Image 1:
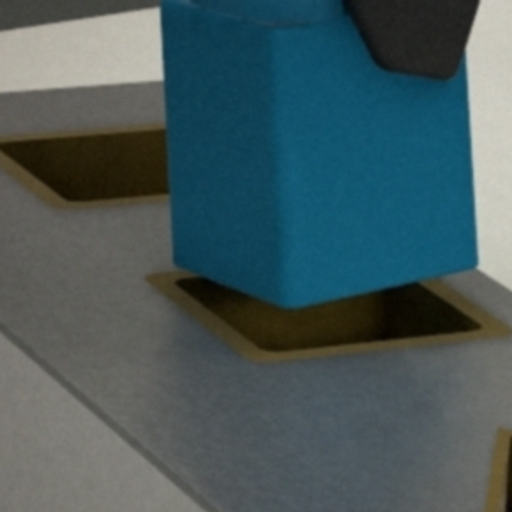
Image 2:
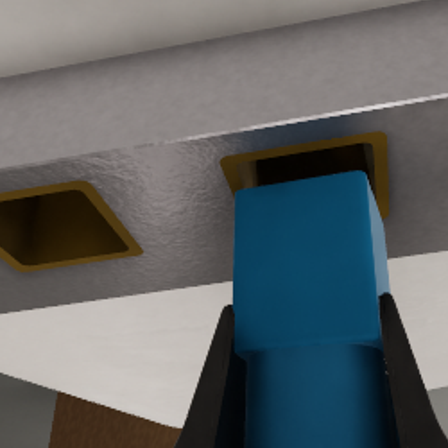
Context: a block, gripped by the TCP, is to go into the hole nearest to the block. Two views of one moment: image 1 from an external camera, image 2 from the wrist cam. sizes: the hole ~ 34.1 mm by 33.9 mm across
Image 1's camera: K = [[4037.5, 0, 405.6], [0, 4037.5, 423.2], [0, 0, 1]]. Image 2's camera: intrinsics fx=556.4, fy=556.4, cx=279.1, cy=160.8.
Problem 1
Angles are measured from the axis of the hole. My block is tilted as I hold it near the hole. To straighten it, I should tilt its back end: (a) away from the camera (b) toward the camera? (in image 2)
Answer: b
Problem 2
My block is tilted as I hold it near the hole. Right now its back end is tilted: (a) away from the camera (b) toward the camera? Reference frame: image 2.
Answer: a
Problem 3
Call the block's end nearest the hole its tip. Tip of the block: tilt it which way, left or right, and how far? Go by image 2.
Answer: 4° to the left
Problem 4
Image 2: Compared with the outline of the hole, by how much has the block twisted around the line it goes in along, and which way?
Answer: Anticlockwise, 7°.
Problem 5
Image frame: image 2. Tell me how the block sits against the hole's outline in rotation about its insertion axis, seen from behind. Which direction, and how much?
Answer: Counterclockwise, 7 degrees
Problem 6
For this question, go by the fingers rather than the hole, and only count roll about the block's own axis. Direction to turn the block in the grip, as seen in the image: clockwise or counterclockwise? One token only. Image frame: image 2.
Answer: clockwise
